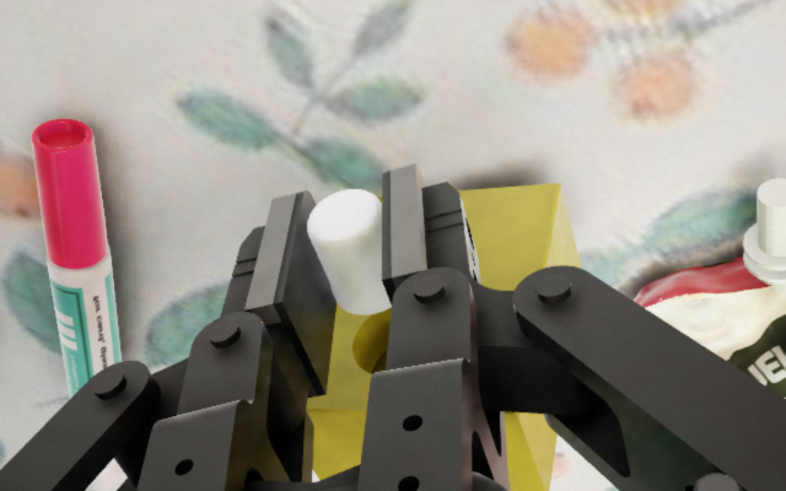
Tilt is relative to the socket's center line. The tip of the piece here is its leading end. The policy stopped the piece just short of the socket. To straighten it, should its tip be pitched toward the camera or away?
Its tip should be pitched toward the camera.
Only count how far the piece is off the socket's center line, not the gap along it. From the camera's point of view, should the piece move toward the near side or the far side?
Toward the far side.
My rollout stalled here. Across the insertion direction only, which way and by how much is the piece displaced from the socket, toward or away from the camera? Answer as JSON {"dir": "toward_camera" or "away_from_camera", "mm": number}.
{"dir": "toward_camera", "mm": 3.6}
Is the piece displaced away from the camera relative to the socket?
No
